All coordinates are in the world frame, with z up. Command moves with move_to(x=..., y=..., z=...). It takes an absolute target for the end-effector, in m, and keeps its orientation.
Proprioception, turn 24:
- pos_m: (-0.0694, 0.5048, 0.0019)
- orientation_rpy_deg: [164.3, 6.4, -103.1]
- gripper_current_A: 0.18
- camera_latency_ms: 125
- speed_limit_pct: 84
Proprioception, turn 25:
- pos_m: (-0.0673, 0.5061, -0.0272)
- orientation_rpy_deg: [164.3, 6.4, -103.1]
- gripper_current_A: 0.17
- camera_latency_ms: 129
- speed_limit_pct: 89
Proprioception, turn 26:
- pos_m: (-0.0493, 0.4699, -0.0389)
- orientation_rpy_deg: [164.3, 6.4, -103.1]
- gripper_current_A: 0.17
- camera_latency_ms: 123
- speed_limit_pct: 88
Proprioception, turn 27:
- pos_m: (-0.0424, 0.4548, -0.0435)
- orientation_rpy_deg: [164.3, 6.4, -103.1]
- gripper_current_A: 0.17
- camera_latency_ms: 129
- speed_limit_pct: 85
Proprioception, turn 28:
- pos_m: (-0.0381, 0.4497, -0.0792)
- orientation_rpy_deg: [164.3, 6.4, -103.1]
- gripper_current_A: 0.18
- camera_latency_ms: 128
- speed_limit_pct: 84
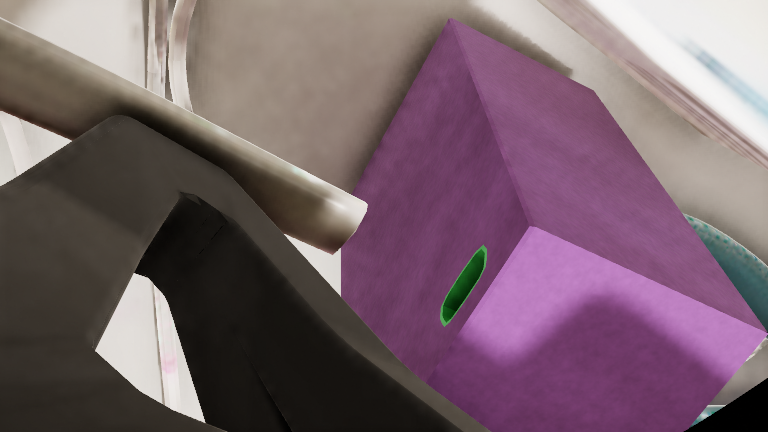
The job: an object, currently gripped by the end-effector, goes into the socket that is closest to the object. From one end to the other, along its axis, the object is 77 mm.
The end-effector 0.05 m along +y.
move_to(x=-0.0381, y=0.4997, z=-0.0792)
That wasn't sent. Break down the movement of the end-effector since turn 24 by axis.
(0.0313, -0.0551, -0.0811)
